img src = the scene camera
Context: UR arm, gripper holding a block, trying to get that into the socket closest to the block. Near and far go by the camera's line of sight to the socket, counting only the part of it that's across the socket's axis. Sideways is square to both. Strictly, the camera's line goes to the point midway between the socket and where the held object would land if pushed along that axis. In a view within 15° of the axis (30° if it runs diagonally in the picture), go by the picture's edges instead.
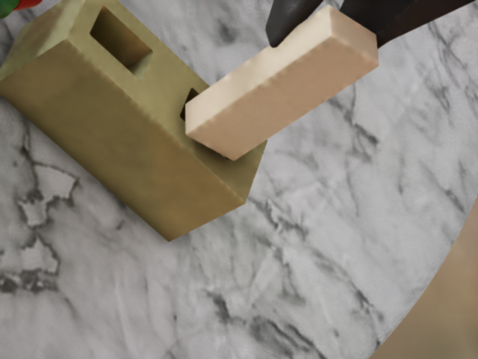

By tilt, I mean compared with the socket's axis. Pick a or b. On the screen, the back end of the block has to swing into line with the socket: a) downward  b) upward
a
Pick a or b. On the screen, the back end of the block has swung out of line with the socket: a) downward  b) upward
b
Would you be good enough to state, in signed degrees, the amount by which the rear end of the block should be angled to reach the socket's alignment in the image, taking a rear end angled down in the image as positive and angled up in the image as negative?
+4°
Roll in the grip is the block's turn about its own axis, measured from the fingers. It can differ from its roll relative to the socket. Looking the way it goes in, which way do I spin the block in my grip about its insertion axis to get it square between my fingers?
Clockwise
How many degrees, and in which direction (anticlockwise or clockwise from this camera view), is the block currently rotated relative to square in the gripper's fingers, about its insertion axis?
5°, anticlockwise
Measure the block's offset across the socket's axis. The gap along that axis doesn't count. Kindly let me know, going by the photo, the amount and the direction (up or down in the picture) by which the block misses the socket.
Down, 2.8 mm
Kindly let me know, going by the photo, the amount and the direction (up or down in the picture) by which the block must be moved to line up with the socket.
Up, 2.8 mm
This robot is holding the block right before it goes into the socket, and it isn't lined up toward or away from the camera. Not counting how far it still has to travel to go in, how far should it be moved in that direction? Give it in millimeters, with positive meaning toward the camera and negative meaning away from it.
-6.1 mm
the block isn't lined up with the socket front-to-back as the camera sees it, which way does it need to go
back, away from the camera
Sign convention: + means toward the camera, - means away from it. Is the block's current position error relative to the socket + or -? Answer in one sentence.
The error is +.
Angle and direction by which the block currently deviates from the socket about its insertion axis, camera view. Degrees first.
17° counterclockwise
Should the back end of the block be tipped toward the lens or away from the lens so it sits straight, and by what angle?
Toward the lens, 5°
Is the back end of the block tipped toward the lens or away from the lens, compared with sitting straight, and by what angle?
Away from the lens, 5°
